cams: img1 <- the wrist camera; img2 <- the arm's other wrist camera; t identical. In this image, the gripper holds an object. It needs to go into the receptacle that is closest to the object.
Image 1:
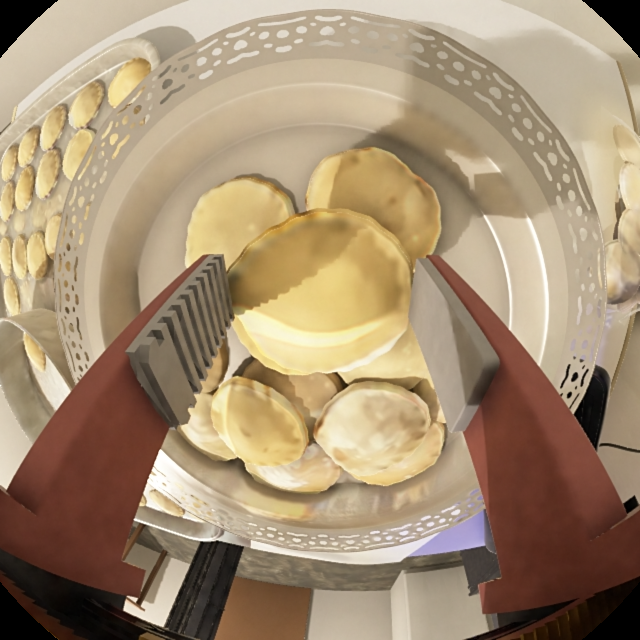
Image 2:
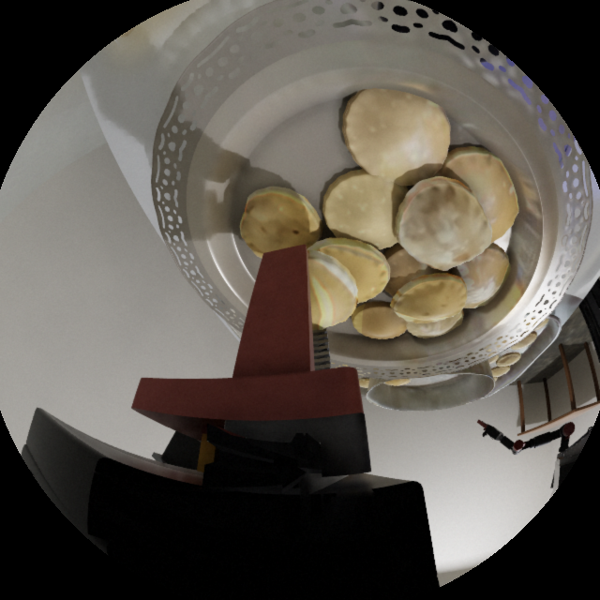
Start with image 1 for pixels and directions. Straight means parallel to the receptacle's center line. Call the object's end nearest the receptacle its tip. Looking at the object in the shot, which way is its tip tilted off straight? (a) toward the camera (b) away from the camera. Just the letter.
a
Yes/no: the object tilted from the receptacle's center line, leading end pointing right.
no
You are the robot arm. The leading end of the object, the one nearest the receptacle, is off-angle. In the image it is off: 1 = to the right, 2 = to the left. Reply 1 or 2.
2
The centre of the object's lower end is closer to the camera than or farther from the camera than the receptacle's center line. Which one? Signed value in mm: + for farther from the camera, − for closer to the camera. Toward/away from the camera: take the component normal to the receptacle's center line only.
-23.0
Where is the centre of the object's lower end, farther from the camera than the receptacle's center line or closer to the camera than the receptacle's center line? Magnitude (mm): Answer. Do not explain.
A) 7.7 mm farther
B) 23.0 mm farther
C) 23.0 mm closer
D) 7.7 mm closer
C
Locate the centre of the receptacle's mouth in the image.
(307, 342)
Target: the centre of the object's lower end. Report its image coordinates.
(319, 298)
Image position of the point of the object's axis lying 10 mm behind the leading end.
(317, 310)
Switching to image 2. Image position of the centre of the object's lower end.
(311, 295)
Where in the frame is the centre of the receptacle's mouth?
(357, 278)
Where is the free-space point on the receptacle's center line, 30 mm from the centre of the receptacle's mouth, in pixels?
(351, 319)
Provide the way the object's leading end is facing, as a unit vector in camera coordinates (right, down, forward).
[0.18, -0.72, 0.67]
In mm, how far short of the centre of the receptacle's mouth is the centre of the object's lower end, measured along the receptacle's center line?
20.3 mm
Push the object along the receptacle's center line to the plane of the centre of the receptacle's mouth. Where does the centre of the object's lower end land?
(318, 269)
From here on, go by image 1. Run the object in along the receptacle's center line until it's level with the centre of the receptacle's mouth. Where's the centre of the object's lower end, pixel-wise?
(324, 285)
